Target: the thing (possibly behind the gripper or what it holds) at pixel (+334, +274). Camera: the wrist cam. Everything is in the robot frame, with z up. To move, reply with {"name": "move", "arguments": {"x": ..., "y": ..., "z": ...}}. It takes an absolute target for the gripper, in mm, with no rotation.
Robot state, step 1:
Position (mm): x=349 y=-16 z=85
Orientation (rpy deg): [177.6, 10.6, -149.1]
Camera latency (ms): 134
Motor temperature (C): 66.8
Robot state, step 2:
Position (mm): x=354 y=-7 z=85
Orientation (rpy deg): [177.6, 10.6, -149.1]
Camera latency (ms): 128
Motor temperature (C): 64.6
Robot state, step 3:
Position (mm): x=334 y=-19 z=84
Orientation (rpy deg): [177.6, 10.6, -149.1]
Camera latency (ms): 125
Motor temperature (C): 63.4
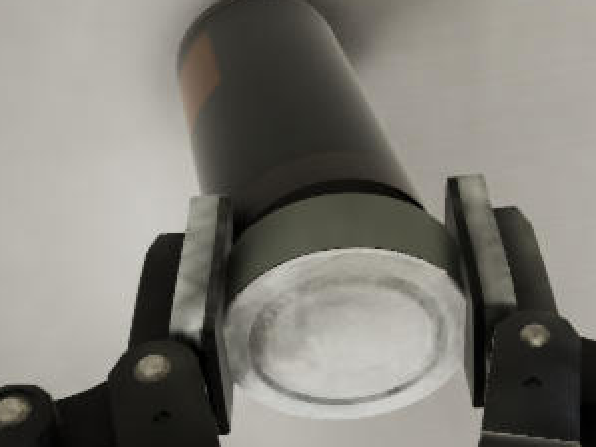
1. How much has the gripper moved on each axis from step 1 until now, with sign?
x=-15 y=-3 z=-1
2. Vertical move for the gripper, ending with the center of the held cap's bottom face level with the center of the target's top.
{"name": "move", "arguments": {"x": 334, "y": -19, "z": 74}}
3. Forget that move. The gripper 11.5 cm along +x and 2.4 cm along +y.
{"name": "move", "arguments": {"x": 449, "y": 5, "z": 84}}
